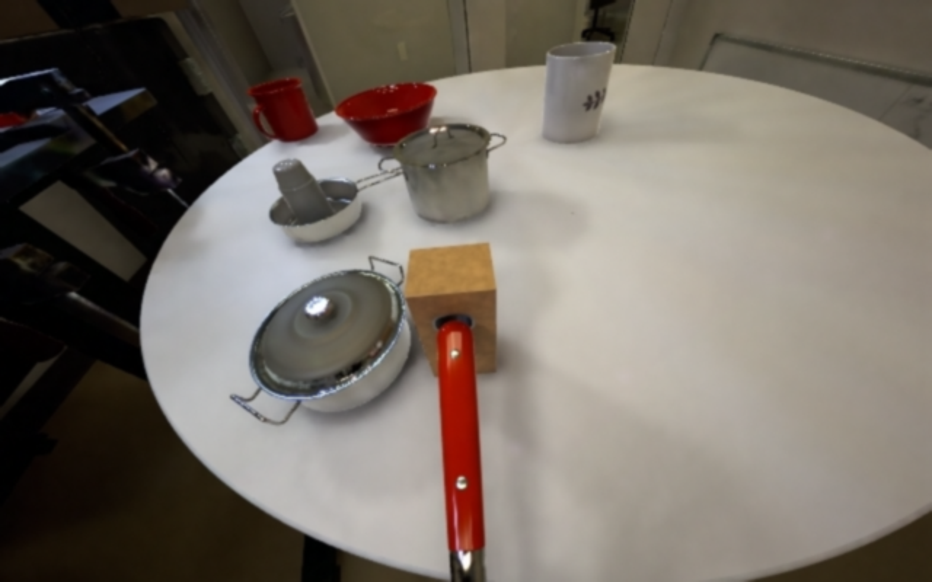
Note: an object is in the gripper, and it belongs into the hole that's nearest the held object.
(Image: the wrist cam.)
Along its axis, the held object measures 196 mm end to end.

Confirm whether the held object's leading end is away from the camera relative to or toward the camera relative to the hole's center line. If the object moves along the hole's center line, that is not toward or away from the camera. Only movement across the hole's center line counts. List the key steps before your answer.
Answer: Leading end at (454, 321), hole at (453, 323)
Gap along the axis ≈ 1.4 mm
Pushed straight in, it lands at (454, 319)
Its miss has a component of 4.3 px toward the camera
Scale that way ≈ 1.15 px/mm
Offset = 4.3 / 1.15 = 3.7 mm
=> Toward
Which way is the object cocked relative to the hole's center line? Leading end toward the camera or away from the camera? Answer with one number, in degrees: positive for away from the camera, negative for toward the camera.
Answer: -14
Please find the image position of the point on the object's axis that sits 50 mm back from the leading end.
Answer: (460, 431)
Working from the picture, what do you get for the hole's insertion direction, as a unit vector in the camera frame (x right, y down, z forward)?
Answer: [-0.05, -0.74, 0.67]
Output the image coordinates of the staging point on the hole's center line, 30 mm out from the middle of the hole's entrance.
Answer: (454, 378)
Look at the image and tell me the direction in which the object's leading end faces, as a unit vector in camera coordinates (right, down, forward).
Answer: [-0.07, -0.88, 0.46]
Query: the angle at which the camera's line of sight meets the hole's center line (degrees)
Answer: 55°
